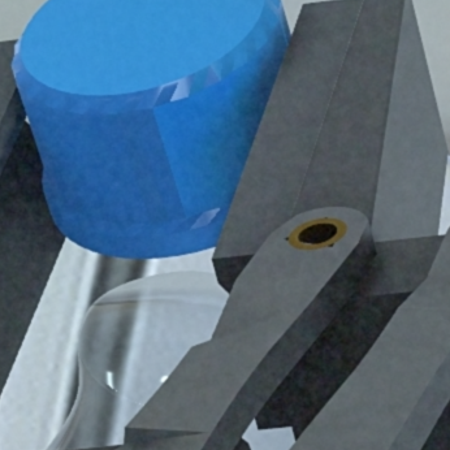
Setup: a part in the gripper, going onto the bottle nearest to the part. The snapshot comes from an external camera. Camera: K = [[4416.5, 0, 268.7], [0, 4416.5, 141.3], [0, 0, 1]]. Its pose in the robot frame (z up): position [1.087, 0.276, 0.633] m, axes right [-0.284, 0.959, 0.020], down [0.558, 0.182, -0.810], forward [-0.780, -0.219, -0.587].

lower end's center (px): [188, 170]
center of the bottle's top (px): [189, 338]
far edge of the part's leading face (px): [190, 90]
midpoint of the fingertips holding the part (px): [189, 103]
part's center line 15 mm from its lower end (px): [155, 64]
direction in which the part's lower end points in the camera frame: [0.24, 0.80, 0.55]
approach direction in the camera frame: [-0.02, 0.81, 0.59]
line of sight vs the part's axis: 56°
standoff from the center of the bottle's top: 24.7 mm
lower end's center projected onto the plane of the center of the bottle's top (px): [186, 341]
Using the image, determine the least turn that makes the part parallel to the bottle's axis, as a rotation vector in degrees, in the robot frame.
[-15, -3, 0]
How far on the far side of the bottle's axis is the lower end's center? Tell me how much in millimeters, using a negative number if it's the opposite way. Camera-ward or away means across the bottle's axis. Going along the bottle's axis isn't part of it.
-0.5
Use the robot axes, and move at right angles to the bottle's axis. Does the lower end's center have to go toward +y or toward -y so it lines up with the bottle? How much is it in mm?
+y, 0.2 mm
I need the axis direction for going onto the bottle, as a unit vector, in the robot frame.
[0.00, 0.00, -1.00]
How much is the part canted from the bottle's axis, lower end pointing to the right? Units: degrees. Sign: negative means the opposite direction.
+15
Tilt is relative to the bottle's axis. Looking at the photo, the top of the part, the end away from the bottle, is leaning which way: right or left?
left
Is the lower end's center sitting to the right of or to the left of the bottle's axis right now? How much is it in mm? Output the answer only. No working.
left, 0.4 mm
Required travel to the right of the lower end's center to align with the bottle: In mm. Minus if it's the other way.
+0.4
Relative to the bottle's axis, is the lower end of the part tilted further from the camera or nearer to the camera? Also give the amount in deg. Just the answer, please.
nearer, 1°
